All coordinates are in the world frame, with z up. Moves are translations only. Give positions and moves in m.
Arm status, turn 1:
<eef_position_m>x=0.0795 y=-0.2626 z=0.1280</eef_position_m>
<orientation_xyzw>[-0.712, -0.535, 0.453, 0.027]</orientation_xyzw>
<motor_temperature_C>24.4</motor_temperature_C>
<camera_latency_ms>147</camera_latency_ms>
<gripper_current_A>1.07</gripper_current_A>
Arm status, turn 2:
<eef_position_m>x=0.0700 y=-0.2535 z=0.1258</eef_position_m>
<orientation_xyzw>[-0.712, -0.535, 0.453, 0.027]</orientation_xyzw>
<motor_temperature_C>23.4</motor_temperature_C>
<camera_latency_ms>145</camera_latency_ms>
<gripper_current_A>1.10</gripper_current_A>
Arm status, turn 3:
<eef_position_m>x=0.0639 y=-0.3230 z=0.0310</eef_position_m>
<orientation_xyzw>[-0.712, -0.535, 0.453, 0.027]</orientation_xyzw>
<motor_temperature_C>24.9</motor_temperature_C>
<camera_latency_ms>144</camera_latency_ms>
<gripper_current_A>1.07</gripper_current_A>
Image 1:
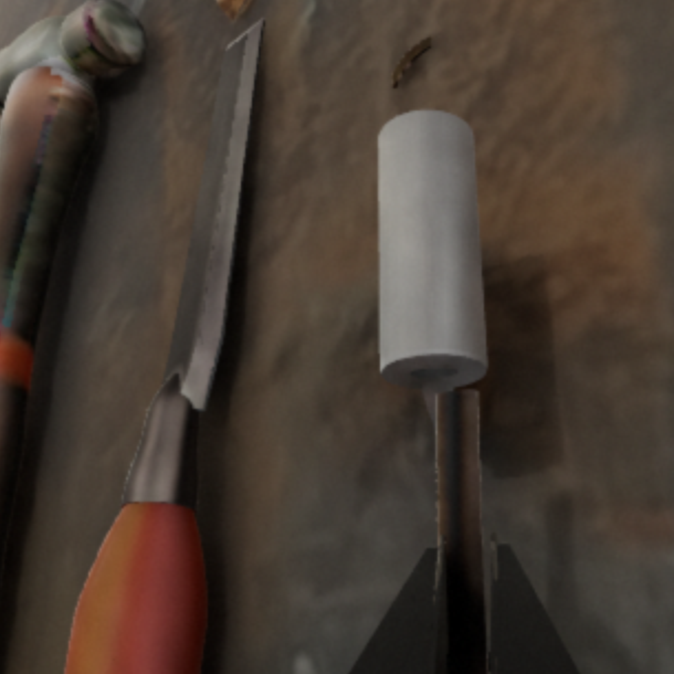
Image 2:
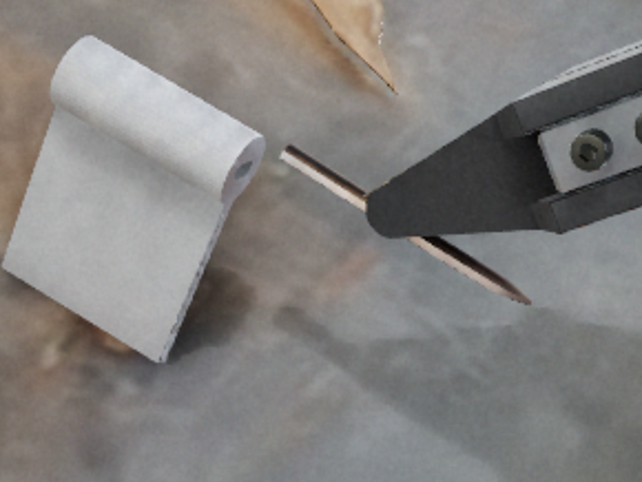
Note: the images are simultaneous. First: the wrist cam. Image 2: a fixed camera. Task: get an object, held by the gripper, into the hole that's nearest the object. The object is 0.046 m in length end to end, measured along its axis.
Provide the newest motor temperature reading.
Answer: 24.9 C
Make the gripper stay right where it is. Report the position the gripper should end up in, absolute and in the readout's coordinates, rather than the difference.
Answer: x=0.0639 y=-0.3230 z=0.0310
